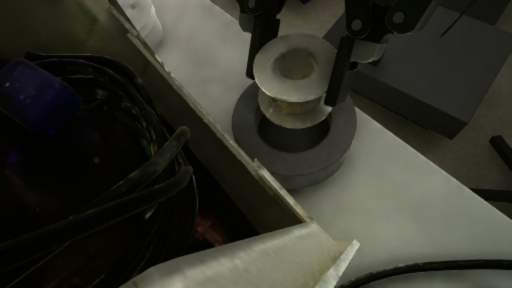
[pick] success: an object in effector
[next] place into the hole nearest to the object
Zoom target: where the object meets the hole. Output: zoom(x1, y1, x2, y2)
zoom(210, 0, 360, 150)
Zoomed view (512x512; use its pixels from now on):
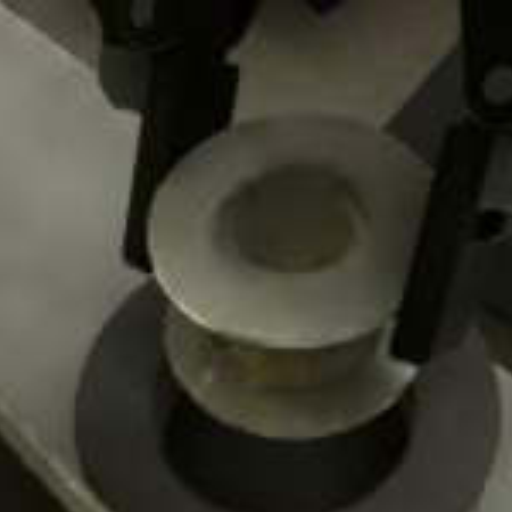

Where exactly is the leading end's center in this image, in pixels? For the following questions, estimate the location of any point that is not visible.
[294, 327]

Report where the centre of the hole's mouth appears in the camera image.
[281, 400]

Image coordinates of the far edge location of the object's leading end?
[291, 227]

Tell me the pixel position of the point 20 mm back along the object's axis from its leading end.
[294, 262]

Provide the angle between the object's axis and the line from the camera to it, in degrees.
36

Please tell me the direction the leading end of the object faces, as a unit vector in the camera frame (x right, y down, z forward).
[0.11, 0.46, 0.88]

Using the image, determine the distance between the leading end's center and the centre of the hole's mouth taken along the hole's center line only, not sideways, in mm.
4.8

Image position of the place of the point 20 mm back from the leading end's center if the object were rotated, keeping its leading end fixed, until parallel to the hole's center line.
[293, 265]

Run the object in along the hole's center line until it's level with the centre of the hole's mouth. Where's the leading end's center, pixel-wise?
[294, 341]

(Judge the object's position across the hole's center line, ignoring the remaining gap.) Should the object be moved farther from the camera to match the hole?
No

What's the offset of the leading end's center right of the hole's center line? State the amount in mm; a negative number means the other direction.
2.8

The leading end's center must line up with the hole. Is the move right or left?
Left

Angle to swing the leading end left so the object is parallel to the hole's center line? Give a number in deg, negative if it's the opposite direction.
-1

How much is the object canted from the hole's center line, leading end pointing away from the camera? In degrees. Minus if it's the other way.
-2

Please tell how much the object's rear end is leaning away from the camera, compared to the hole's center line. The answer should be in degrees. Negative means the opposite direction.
2
